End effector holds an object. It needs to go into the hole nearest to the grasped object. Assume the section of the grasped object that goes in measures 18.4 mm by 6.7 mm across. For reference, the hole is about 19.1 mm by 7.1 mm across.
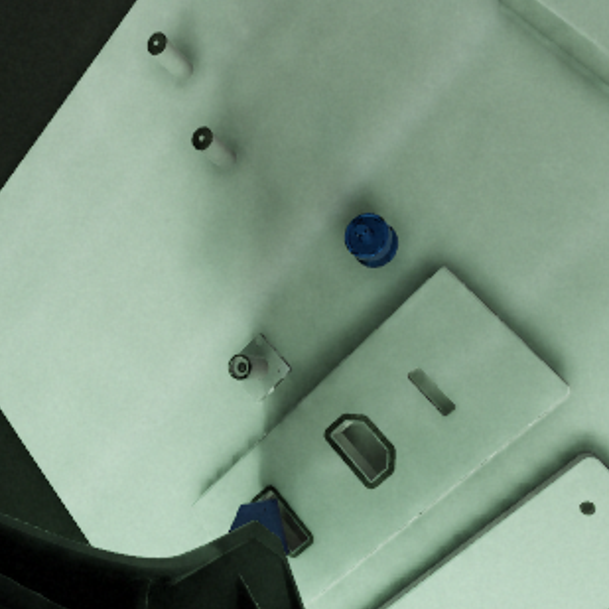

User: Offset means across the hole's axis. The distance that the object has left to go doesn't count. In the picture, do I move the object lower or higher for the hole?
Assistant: Move it higher in the picture.
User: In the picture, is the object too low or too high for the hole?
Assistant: It's too low in the picture.
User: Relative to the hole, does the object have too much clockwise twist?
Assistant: Yes.
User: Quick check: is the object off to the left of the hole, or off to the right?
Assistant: It's off to the left.
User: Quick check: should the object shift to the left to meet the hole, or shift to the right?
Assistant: It should shift to the right.
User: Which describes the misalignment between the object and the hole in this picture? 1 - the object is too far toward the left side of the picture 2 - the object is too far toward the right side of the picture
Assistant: 1
